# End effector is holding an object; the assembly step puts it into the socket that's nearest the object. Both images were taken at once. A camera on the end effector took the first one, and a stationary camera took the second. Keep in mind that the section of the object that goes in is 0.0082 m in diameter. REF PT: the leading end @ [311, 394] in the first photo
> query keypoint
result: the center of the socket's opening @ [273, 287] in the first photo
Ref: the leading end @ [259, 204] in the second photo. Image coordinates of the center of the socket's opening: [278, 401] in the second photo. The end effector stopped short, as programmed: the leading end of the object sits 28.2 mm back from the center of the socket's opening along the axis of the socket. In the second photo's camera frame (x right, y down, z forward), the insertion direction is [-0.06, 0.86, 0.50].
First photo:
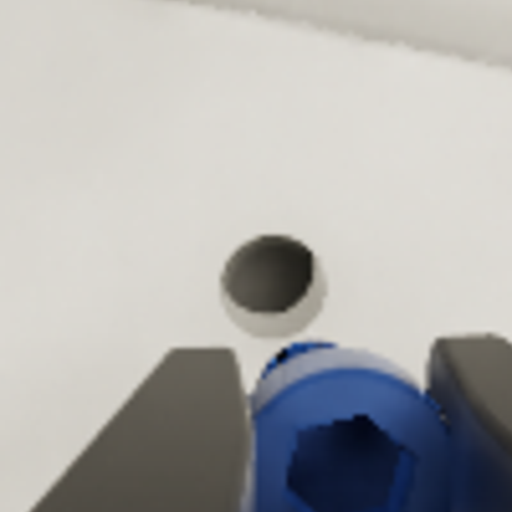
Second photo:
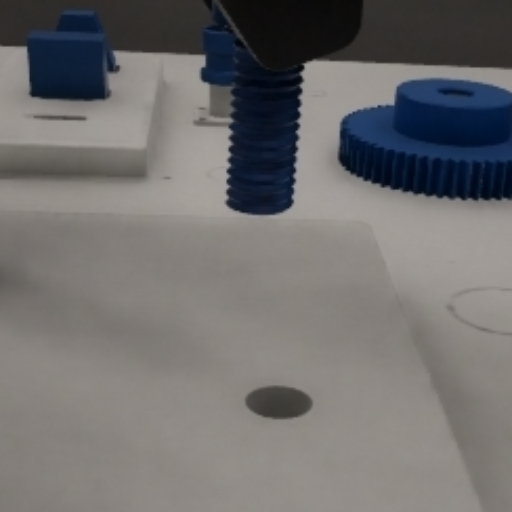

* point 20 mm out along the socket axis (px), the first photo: [283, 321]
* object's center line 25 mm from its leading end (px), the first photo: [341, 464]
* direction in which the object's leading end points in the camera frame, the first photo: [0.06, 0.09, 0.99]
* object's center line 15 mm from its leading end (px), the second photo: [267, 75]
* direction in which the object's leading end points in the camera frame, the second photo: [-0.09, 0.86, 0.50]
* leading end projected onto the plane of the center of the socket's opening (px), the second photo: [252, 409]
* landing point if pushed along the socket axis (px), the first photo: [291, 334]

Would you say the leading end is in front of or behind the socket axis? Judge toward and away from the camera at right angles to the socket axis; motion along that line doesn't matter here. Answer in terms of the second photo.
in front

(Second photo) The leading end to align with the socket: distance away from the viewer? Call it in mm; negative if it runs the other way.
3

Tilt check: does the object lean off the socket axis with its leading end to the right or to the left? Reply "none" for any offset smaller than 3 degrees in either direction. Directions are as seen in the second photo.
none
